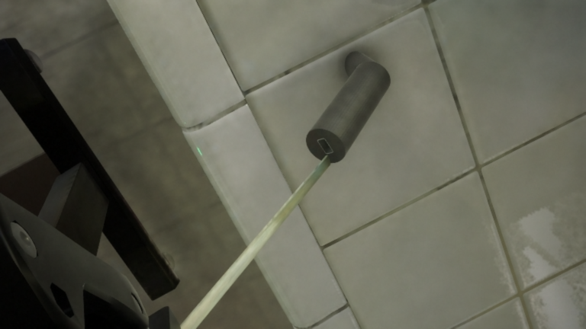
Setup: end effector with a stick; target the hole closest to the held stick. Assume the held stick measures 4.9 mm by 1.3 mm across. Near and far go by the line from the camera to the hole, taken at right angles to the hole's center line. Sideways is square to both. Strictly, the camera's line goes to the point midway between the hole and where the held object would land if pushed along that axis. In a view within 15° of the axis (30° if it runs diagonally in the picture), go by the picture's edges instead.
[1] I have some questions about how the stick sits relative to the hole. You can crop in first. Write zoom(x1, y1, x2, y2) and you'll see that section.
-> zoom(280, 130, 380, 230)
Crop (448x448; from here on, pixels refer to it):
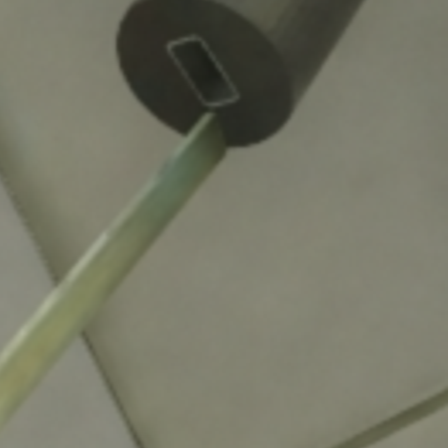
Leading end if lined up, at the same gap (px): [197, 79]
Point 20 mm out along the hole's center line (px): [118, 193]
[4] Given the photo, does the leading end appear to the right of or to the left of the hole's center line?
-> Right
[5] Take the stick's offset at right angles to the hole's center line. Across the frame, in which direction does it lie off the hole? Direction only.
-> right
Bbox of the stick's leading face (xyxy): [205, 111, 228, 154]
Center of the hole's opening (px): [202, 71]
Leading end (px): [216, 133]
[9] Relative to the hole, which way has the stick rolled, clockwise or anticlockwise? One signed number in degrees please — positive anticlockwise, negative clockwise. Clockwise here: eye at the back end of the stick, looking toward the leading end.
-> -14
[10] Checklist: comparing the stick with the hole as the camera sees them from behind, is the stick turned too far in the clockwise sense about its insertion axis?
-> Yes
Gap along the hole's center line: 1 mm
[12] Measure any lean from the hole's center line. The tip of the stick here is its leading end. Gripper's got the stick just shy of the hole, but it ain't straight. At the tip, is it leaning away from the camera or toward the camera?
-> Away
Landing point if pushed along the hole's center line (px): [221, 125]
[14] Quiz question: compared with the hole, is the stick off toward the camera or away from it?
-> Away from it
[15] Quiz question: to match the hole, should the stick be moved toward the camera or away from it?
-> Toward it
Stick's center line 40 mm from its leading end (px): [56, 323]
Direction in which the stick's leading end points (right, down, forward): [0.41, -0.44, 0.80]
